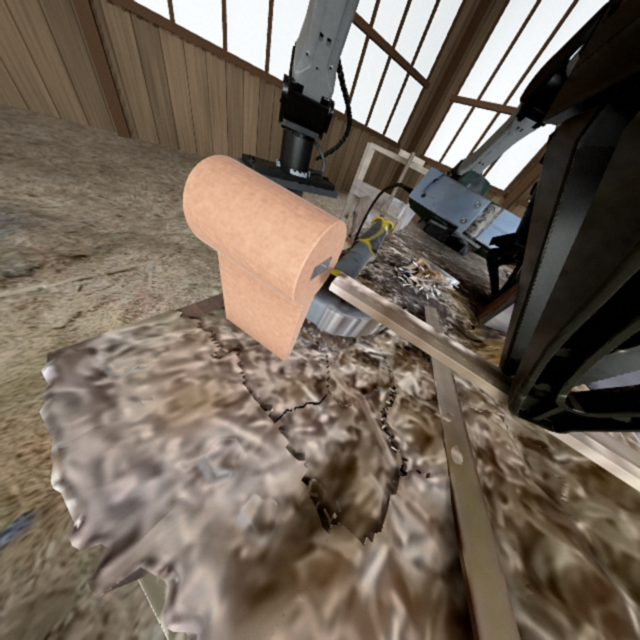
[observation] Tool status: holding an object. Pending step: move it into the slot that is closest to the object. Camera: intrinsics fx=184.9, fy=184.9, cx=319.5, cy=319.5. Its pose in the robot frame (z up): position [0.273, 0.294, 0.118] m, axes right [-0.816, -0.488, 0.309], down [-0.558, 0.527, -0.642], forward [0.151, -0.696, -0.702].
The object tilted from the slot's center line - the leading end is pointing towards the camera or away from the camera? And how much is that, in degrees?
towards, 1°
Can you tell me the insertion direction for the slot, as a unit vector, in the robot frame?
[1.00, 0.00, 0.00]
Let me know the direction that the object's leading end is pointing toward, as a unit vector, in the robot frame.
[1.00, 0.02, 0.01]
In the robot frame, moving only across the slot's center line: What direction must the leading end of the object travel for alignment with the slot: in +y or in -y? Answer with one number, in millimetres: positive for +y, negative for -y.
0.2
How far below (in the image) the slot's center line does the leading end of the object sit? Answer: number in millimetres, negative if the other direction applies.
1.3
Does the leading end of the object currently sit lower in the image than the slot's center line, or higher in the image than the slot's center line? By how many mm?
lower, 1.3 mm
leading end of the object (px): (334, 279)
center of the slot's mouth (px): (321, 267)
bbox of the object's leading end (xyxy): [326, 271, 341, 288]
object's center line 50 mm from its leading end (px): (443, 347)
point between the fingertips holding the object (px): (522, 398)
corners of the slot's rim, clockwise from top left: (315, 267), (330, 257), (326, 268), (311, 278)
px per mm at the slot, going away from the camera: 0.7
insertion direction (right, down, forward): [-0.82, -0.56, 0.15]
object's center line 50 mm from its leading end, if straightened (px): (443, 349)
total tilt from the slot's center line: 1°
